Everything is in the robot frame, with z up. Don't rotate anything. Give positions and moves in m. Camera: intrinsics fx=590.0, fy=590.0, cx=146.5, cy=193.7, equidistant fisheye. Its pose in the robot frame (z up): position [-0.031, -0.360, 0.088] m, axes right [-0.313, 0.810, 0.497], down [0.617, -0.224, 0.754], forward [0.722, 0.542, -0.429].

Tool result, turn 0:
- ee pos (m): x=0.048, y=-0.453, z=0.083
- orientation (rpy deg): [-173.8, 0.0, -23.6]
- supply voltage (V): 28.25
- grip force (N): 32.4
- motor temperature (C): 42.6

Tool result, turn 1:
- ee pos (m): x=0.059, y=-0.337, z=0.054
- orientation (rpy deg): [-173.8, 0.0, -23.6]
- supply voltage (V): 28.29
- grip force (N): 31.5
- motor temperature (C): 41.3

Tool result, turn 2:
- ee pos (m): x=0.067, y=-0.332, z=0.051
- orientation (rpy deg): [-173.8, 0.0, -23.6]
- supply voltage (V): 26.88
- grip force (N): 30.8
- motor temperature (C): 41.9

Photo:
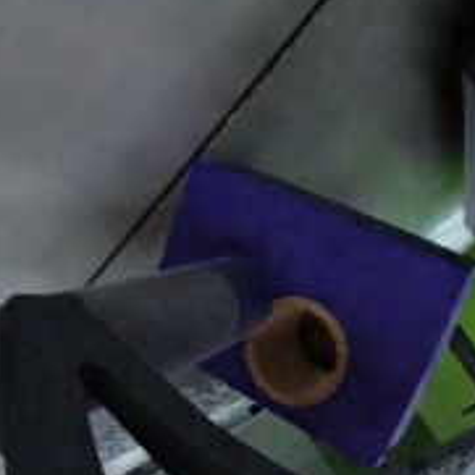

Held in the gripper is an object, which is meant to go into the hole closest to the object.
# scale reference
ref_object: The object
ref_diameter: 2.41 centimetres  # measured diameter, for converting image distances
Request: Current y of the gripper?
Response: -0.332
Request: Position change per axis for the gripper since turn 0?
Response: x=0.019, y=0.121, z=-0.032
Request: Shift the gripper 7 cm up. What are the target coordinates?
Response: x=0.067, y=-0.332, z=0.121
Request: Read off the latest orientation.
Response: [-173.8, 0.0, -23.6]
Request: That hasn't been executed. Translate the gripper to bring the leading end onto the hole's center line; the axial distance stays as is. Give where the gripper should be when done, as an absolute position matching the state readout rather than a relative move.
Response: x=0.072, y=-0.334, z=0.072
